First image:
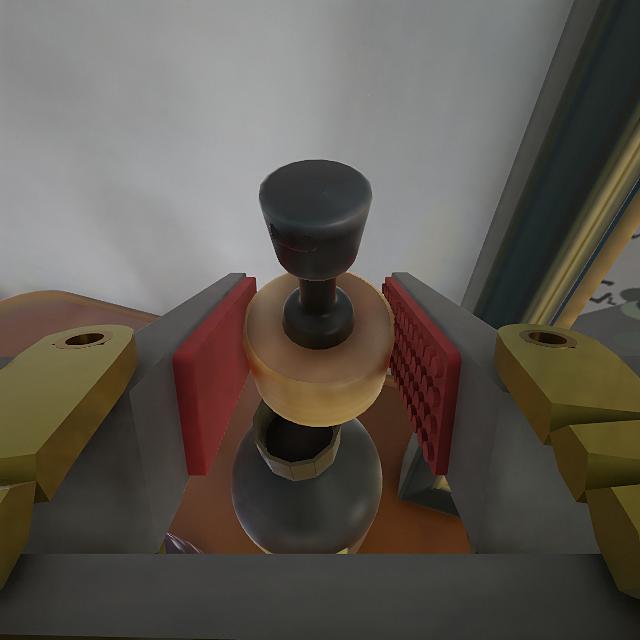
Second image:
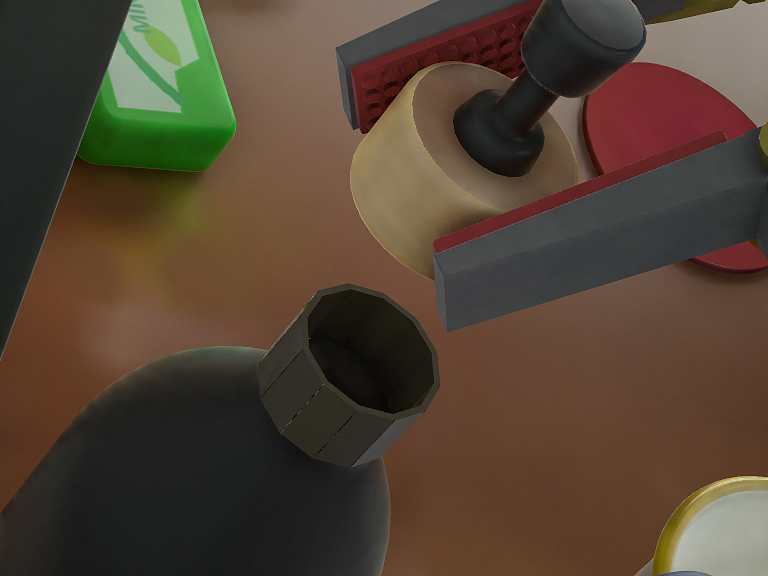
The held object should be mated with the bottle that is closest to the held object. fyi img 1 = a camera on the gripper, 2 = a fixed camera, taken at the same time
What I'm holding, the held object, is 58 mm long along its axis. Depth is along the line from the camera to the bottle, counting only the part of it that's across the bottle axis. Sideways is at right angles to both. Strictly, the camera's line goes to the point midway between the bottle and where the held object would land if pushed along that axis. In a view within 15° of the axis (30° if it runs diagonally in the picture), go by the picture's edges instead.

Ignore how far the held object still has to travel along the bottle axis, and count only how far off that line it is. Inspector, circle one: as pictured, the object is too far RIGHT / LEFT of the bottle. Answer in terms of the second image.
Left

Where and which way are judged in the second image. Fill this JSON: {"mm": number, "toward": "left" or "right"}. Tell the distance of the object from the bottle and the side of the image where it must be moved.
{"mm": 9.0, "toward": "right"}

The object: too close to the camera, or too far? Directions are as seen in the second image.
Too far

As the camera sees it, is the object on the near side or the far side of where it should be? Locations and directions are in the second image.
the far side
